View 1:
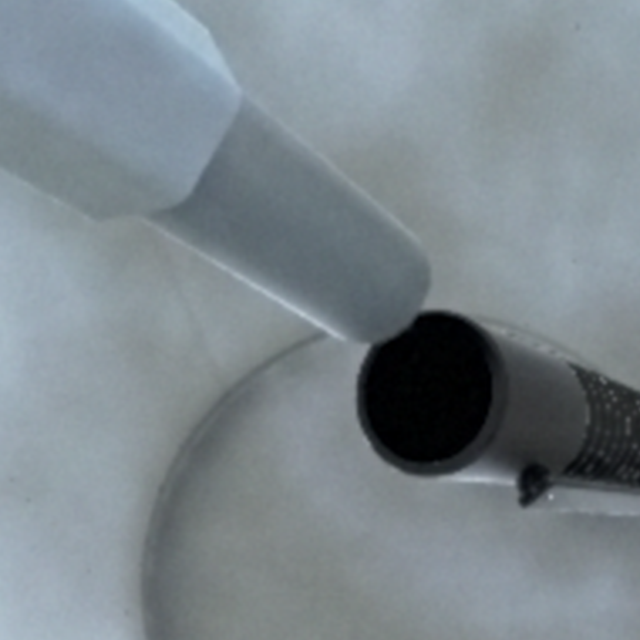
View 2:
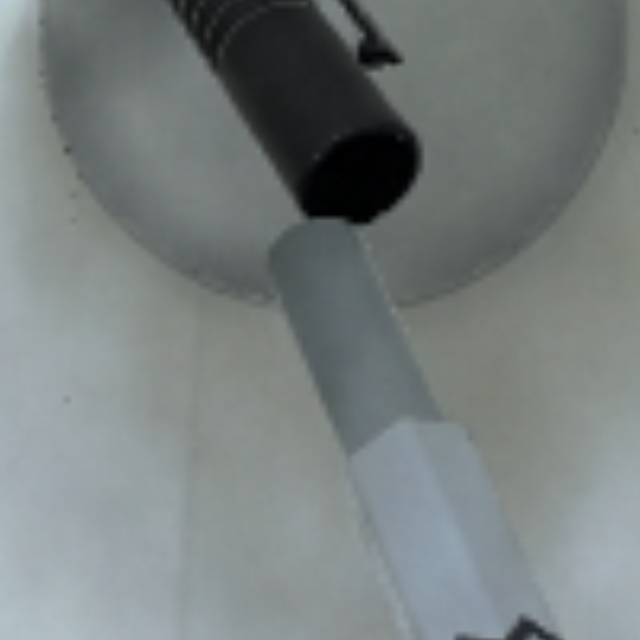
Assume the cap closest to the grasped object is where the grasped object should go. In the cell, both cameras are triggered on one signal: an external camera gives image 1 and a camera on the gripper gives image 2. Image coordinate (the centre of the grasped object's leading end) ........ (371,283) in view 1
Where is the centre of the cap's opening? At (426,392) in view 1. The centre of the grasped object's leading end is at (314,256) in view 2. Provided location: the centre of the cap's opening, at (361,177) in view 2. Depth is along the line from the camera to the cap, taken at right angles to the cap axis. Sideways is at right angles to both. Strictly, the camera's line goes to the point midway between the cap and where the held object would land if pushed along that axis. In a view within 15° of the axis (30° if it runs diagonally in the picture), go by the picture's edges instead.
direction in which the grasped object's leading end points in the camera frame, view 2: [-0.34, -0.61, 0.72]
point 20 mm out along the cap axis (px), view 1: (272,357)

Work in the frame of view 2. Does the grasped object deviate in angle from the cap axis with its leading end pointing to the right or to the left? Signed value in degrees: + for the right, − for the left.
+7

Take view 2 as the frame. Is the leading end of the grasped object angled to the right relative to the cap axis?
yes
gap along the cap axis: 5 mm
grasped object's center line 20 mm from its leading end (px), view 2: (382,411)
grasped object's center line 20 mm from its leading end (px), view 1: (216,172)

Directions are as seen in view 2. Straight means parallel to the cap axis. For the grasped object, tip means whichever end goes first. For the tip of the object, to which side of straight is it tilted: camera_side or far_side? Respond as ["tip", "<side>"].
["tip", "far_side"]

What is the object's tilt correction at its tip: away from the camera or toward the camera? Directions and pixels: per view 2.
The tip needs 6° toward the camera.
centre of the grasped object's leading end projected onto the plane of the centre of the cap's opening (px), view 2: (288,217)
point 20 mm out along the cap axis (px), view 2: (462,323)
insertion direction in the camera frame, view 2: [-0.47, -0.61, 0.64]
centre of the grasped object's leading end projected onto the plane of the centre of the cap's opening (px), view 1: (407,296)

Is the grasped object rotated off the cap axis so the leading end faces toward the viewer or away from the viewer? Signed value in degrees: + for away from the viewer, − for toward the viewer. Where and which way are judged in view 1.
0

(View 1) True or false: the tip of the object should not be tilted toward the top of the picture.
False

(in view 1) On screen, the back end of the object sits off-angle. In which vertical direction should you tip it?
Down

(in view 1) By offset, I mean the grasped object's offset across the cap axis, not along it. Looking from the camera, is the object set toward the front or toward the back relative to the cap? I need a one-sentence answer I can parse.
It is set toward the back.
